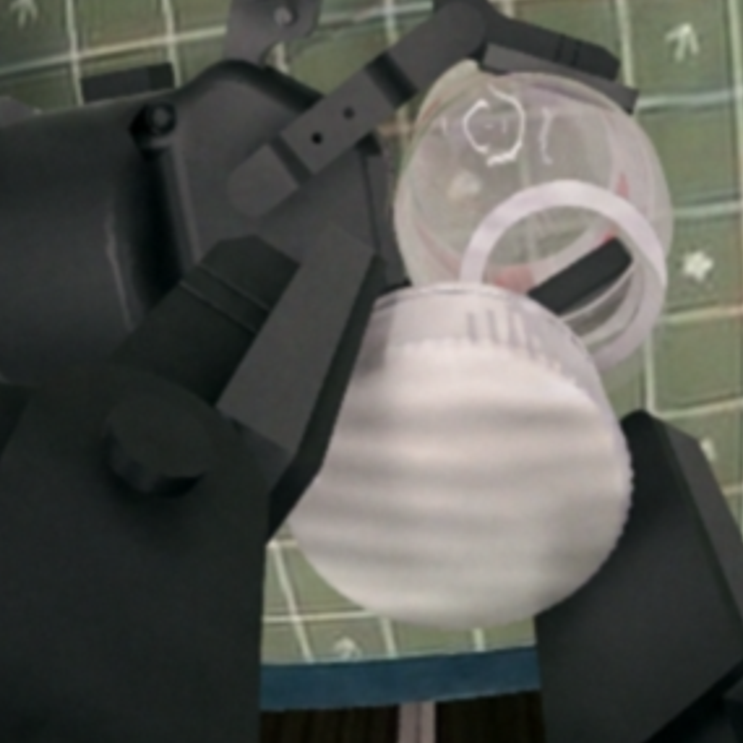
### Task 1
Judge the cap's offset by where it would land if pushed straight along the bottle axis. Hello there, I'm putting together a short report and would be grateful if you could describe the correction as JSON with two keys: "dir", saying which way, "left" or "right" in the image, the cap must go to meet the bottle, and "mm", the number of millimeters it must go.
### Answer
{"dir": "right", "mm": 17.4}
